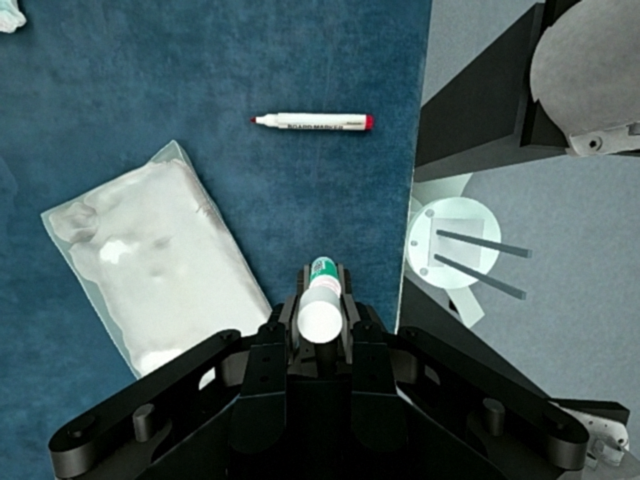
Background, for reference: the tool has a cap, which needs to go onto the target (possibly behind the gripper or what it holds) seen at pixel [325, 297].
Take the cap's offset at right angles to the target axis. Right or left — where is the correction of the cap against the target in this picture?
Right
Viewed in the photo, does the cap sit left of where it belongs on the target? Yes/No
Yes
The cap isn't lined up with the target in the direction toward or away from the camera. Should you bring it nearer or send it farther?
Farther
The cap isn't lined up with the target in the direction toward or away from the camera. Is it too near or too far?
Too near
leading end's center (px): [319, 304]
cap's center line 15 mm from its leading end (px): [319, 315]
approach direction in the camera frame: [-0.01, -0.15, 0.99]
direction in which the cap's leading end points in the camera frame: [0.00, -0.17, 0.98]
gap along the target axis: 24.5 mm
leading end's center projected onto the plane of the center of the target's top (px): [319, 291]
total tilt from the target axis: 2°
